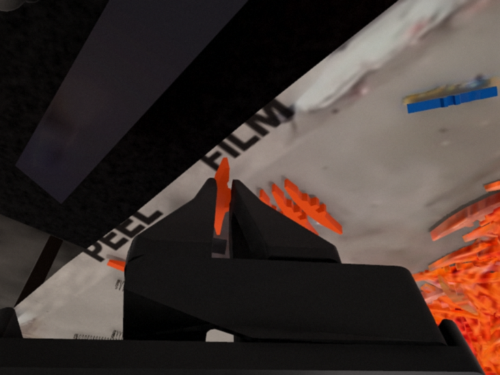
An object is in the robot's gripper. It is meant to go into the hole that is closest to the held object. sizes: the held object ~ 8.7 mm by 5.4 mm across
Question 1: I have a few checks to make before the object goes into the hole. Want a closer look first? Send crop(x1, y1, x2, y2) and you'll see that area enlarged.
crop(170, 170, 270, 270)
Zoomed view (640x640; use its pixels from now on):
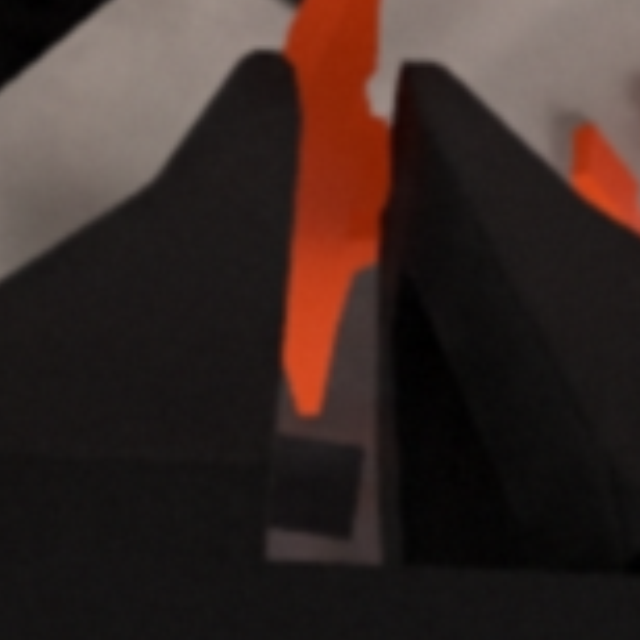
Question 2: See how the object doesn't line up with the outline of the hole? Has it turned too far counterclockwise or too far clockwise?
counterclockwise
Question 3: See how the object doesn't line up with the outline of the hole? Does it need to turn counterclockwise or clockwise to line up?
clockwise
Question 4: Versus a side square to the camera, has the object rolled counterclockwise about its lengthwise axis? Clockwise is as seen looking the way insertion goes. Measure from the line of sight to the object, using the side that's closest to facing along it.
yes
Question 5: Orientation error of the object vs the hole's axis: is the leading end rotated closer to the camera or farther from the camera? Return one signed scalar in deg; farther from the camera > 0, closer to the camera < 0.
4
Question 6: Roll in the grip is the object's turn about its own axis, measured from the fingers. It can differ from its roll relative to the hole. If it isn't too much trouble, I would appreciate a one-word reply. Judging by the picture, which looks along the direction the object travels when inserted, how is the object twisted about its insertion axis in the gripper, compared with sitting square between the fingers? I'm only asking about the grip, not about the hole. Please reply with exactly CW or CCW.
CCW
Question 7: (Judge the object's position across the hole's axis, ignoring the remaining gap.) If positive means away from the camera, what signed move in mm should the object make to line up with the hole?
+2.0 mm
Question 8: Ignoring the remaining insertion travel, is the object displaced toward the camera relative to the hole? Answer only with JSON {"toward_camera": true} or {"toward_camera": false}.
{"toward_camera": true}
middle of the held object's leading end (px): [301, 383]
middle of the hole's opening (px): [281, 481]
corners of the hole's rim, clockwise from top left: [213, 422], [365, 447], [351, 540], [194, 515]
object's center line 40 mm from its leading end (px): [356, 38]
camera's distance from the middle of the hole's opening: 21.5 cm
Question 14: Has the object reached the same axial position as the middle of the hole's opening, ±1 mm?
no
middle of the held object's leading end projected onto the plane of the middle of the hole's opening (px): [281, 502]
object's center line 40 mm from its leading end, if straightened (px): [363, 7]
